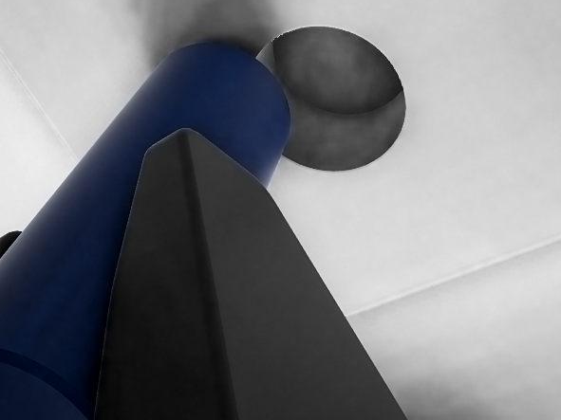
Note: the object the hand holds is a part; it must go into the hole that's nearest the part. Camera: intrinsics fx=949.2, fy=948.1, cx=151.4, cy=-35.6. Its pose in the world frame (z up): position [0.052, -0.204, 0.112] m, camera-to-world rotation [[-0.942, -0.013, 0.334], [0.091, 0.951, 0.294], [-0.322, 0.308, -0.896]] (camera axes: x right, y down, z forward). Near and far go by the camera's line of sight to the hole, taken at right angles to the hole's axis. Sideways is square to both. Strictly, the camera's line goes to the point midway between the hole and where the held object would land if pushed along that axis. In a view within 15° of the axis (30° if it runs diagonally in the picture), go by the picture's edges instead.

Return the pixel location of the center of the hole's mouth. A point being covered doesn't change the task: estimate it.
(323, 100)
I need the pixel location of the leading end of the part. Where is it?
(217, 110)
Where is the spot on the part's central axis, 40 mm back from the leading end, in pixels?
(67, 358)
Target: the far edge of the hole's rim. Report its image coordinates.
(293, 161)
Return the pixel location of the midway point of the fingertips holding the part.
(116, 222)
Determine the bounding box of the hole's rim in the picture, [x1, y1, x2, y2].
[247, 27, 404, 170]
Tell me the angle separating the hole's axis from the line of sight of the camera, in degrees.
28°
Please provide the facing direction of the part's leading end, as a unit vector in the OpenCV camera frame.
[0.33, -0.30, 0.90]
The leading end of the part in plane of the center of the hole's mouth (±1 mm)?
No
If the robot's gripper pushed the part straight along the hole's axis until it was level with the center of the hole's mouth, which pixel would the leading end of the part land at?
(224, 98)
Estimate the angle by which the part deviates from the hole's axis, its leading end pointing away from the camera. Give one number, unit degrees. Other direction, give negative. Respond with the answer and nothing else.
0
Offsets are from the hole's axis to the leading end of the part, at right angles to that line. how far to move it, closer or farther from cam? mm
closer, 5 mm
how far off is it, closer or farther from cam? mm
farther, 5 mm
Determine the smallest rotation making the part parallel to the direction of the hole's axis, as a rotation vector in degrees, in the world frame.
[-1, 0, 0]
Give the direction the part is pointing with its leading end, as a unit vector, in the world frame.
[0.00, 0.01, -1.00]
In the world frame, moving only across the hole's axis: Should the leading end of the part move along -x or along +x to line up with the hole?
-x
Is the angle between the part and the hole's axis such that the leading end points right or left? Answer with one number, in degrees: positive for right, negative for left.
0
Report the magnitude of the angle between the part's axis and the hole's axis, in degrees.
1°
